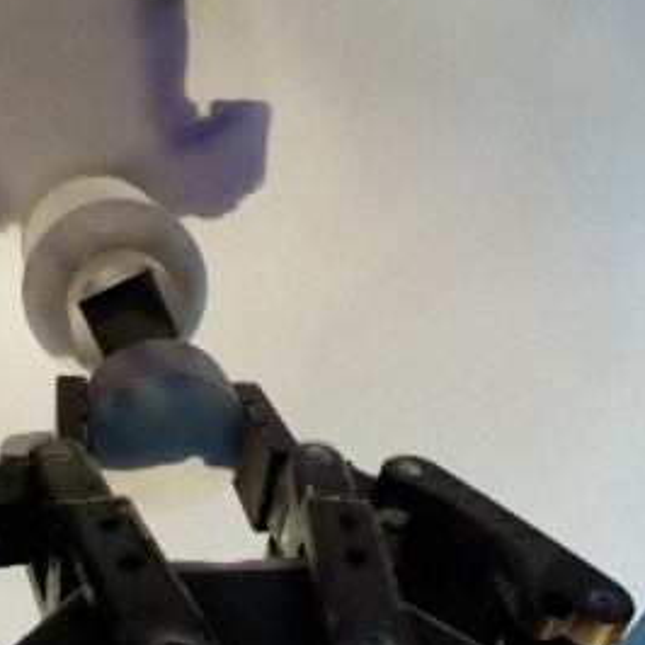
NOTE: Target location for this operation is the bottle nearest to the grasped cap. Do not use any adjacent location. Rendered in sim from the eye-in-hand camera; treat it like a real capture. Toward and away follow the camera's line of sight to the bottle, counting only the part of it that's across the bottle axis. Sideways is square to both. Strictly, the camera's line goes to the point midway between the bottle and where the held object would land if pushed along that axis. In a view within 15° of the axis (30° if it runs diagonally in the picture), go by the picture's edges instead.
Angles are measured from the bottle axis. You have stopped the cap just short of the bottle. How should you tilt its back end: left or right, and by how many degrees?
Right, 5°
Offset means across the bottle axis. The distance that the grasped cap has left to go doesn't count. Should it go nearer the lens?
Yes
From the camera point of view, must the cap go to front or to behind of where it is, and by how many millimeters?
To front, 18.2 mm
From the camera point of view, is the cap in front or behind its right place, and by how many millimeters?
Behind, 18.2 mm
